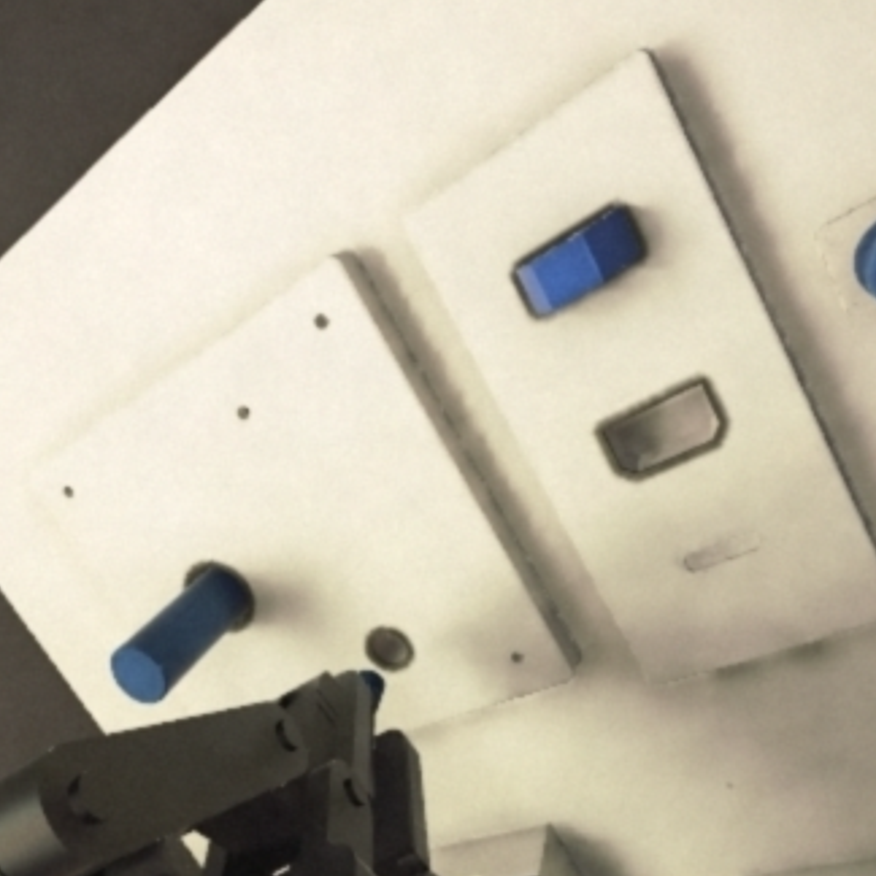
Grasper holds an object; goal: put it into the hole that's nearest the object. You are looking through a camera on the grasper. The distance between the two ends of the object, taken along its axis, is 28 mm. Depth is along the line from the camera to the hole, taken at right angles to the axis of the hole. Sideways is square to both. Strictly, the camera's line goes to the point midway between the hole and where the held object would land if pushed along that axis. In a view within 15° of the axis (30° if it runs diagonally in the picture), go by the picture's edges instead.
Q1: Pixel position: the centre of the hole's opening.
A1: (389, 649)
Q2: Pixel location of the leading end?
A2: (369, 682)
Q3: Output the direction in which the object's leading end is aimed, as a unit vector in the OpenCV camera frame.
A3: [0.27, -0.47, 0.84]
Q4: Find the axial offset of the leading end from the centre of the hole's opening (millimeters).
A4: 17.7 mm
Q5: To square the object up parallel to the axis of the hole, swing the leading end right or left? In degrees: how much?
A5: Can't tell exactly from this view: somewhere between 4° left and 31° right. A closer look or another angle would help.
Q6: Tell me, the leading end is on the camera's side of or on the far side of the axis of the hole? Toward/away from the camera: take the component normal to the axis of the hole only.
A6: Camera's side
